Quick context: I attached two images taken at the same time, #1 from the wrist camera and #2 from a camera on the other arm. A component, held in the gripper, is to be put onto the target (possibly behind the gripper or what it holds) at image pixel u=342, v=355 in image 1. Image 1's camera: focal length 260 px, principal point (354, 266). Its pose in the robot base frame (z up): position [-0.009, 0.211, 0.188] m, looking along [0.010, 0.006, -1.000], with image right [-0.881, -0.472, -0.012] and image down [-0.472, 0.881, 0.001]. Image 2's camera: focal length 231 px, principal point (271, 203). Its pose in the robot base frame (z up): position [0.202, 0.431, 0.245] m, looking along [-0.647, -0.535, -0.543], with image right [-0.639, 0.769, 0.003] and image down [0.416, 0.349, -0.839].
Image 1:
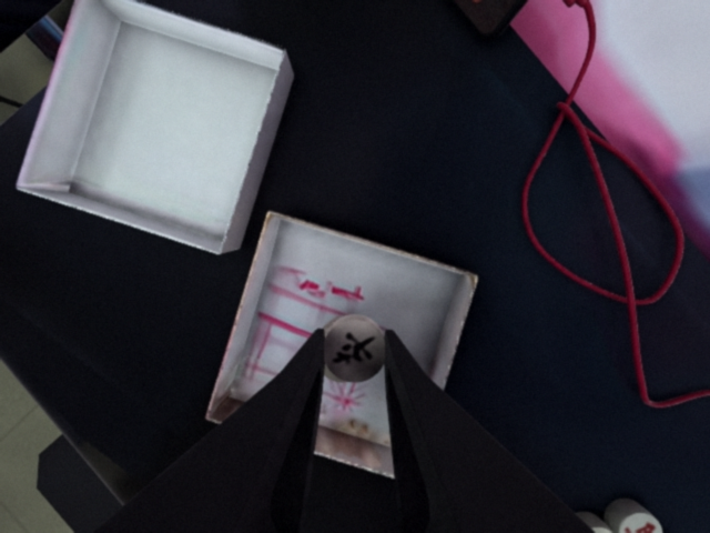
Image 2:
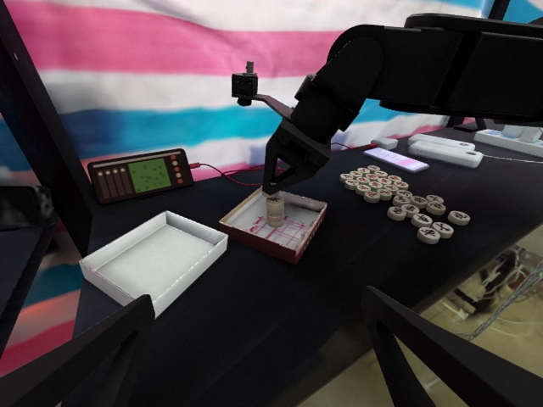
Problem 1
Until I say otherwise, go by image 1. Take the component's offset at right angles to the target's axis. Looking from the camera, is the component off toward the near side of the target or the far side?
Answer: Near side
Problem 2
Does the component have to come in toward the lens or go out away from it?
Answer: out
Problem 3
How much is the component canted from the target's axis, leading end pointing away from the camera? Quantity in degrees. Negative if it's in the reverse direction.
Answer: -1
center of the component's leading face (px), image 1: (355, 343)
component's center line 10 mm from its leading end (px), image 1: (354, 351)
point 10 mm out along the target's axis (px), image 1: (341, 363)
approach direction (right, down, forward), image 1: [0.01, 0.00, 1.00]
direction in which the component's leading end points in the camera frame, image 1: [0.01, -0.02, 1.00]
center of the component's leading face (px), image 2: (270, 193)
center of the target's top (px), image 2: (274, 199)
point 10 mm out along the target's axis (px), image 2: (274, 193)
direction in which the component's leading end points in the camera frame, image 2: [-0.02, 0.84, 0.55]
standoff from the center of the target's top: 6.1 mm
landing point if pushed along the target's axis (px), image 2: (270, 196)
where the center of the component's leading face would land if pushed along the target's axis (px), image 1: (355, 339)
